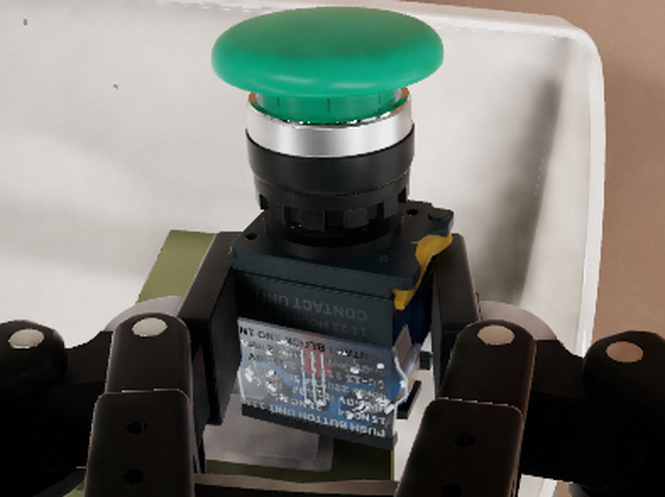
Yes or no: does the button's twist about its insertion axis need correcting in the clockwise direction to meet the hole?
No

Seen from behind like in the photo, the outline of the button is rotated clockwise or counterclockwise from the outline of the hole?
clockwise

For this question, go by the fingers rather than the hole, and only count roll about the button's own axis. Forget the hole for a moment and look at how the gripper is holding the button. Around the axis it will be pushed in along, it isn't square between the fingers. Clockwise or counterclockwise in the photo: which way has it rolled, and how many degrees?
clockwise, 17 degrees

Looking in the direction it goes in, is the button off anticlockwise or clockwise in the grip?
clockwise

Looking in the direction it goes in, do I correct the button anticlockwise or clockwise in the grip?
anticlockwise

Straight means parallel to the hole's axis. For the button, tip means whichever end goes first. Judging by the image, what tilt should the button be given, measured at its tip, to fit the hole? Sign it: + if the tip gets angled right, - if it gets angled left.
-5°

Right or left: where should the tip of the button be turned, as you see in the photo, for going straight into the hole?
left

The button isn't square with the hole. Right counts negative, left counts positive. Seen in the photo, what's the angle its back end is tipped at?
5°

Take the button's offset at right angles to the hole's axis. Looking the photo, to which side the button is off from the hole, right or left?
Right

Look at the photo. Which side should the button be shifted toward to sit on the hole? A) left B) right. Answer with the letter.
A
